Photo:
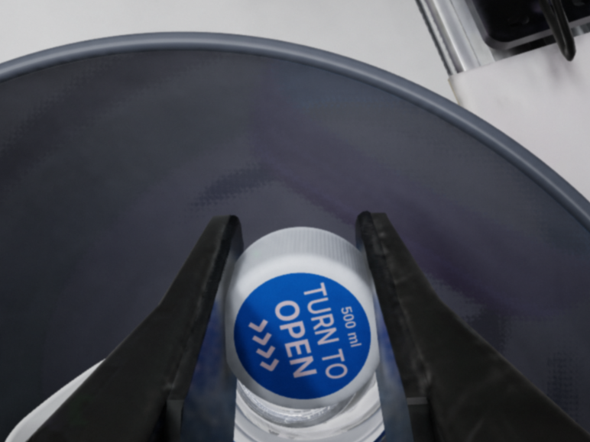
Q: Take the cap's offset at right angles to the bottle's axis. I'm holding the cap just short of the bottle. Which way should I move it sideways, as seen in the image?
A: Left.

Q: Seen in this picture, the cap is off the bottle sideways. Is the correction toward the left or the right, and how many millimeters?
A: Toward the left, 3.0 mm

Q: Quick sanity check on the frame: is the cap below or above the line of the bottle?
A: Above

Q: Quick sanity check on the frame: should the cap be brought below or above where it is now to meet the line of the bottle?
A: Below

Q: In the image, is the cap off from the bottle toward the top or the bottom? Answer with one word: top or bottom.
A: top

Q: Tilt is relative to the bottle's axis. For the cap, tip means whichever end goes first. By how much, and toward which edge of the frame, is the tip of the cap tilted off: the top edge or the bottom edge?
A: 27° toward the top edge
